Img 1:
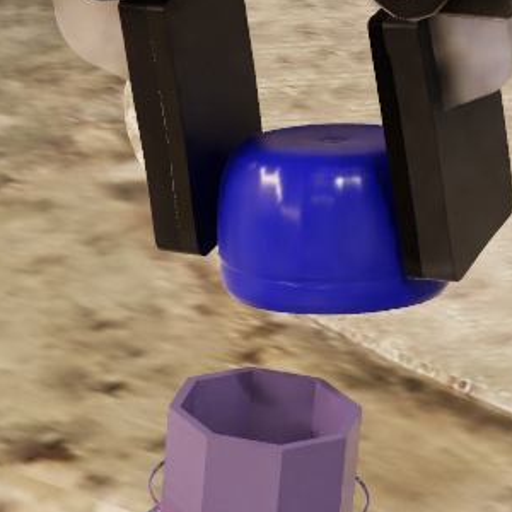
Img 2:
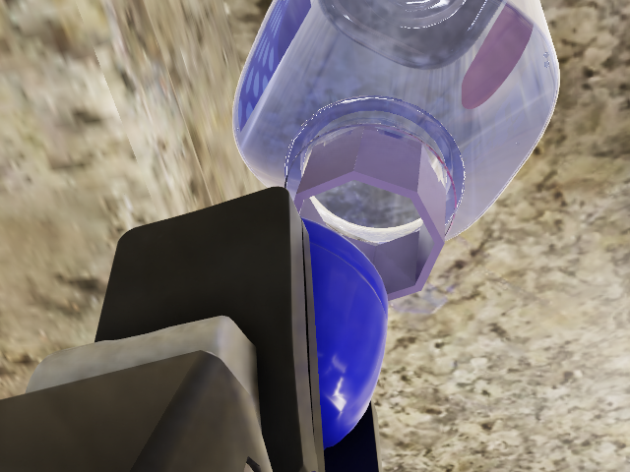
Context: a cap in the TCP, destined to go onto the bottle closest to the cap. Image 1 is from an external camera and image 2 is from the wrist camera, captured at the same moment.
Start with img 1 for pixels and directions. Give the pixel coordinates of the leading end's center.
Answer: [337, 288]
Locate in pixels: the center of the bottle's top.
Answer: [266, 407]
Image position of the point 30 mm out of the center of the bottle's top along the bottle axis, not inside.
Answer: [284, 202]
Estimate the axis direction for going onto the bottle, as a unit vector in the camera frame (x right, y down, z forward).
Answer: [-0.08, 0.91, 0.41]
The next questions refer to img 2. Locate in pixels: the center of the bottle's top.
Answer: [360, 243]
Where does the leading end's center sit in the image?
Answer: [281, 284]
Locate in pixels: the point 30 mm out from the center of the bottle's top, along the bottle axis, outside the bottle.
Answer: [334, 375]
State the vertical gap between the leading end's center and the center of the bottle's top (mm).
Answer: 16
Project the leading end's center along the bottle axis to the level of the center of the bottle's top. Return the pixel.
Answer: [301, 224]
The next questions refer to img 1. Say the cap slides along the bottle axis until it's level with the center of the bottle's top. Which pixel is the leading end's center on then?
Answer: [327, 395]
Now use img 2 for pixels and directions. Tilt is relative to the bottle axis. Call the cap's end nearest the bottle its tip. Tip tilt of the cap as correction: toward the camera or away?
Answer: As correction, the tip should be tilted 11° away from the camera.
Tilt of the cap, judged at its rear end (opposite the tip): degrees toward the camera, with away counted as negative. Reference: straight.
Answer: -11°
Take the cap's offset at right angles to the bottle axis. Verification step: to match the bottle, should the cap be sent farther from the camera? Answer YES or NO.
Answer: YES
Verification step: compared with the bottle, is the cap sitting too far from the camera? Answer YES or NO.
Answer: NO
